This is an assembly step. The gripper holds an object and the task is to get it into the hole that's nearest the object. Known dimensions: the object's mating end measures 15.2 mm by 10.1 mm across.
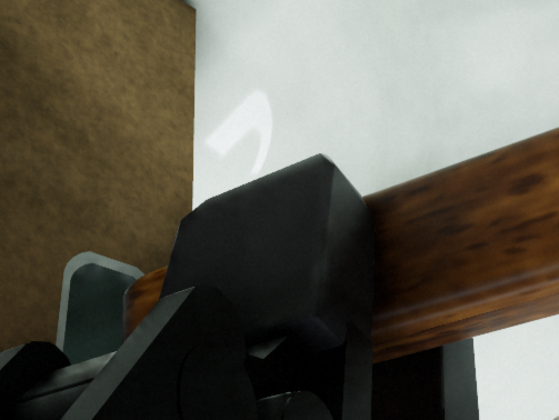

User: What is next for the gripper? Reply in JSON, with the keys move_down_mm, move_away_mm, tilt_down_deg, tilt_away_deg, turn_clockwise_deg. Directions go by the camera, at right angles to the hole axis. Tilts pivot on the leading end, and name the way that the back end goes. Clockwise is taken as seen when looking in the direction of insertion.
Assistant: {"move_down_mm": -3.2, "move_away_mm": -1.9, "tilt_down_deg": -7, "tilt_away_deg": -8, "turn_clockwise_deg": 4}
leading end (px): (138,350)
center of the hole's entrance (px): (108,333)
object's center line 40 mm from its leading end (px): (457,253)
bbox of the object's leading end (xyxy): [111, 288, 163, 414]
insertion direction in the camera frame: [-0.69, 0.42, 0.59]
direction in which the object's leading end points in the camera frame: [-0.81, 0.34, 0.49]
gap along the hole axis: 1.3 mm
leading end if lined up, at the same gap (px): (114,330)
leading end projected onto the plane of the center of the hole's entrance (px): (131,353)
